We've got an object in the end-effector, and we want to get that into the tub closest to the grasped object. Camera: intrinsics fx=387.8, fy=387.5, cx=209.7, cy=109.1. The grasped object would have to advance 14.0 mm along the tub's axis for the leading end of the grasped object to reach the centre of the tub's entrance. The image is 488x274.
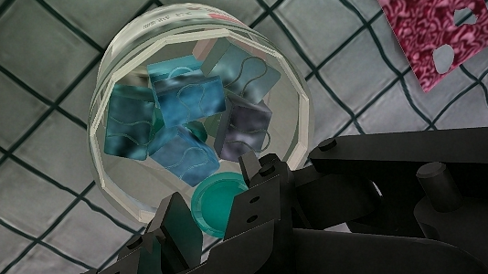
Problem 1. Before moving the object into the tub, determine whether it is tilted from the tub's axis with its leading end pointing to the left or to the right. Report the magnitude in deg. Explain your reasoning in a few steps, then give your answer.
Leading end at (225, 201)
10 mm back along its center line: (229, 215)
If it were straight, that would be at (232, 217)
The difference has a component of 2.0 px to the left
At about 2.53 px/mm, that's 2.0 / 2.53 = 0.8 mm
Its rear end leans asin(0.8 / 10) = 5° that way, so its leading end points to the right
Answer: Right, 5°

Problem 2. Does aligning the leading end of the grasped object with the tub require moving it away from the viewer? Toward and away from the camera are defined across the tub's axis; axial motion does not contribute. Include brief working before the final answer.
Leading end at (225, 201), tub at (207, 143)
Gap along the axis ≈ 14.0 mm
Pushed straight in, it lands at (217, 183)
Its miss has a component of 40.7 px away from the viewer
Scale that way ≈ 1.89 px/mm
Offset = 40.7 / 1.89 = 21.5 mm
Answer: No

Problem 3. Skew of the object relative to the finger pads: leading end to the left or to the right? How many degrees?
0°

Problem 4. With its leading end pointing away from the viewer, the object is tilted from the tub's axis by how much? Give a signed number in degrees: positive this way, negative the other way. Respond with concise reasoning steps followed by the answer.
Leading end at (225, 201)
10 mm back along its center line: (229, 215)
If it were straight, that would be at (232, 217)
The difference has a component of 2.6 px toward the viewer
At about 1.93 px/mm, that's 2.6 / 1.93 = 1.3 mm
Its rear end leans asin(1.3 / 10) = 7° that way, so its leading end points away from the viewer
Answer: 7
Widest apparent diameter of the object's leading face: 70 px
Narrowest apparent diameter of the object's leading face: 61 px
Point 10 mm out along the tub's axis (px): (212, 154)
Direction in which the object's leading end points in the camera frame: [-0.10, -0.31, 0.94]
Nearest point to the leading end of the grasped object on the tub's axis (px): (214, 159)
